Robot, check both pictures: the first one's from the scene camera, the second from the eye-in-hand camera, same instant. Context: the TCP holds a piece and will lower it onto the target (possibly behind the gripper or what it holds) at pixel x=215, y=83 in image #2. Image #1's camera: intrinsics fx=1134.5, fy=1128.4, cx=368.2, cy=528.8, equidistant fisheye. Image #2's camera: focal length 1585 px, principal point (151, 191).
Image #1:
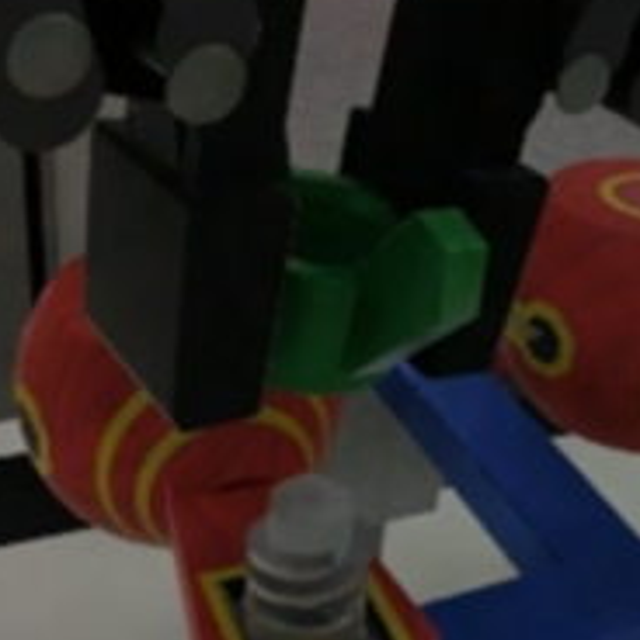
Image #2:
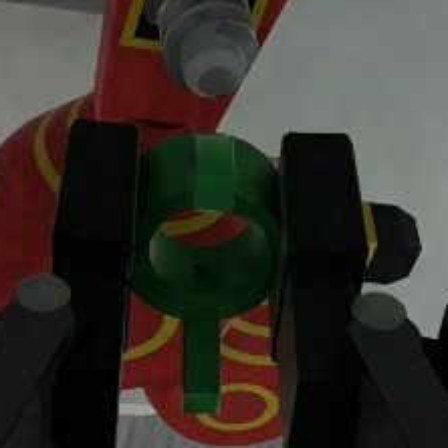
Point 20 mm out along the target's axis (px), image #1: (327, 271)
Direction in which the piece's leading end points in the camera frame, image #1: [-0.23, 0.70, 0.68]
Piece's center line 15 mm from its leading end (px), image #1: (330, 174)
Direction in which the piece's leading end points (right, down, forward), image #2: [0.00, -0.59, 0.81]
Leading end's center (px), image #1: (292, 332)
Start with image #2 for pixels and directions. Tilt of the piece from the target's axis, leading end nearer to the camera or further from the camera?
Further
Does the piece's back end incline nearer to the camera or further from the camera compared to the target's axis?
Nearer
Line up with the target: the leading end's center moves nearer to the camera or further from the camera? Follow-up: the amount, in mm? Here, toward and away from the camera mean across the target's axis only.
Nearer, 7 mm
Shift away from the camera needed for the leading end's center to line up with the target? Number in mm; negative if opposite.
-7
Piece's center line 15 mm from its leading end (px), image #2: (205, 282)
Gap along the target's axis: 11 mm
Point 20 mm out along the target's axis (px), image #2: (233, 210)
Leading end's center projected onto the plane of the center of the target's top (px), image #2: (193, 131)
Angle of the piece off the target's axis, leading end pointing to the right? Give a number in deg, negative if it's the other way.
2
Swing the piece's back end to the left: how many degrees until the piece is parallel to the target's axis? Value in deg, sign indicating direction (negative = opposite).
-2
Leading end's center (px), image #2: (201, 196)
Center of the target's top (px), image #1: (312, 486)
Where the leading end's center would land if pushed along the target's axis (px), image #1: (286, 437)
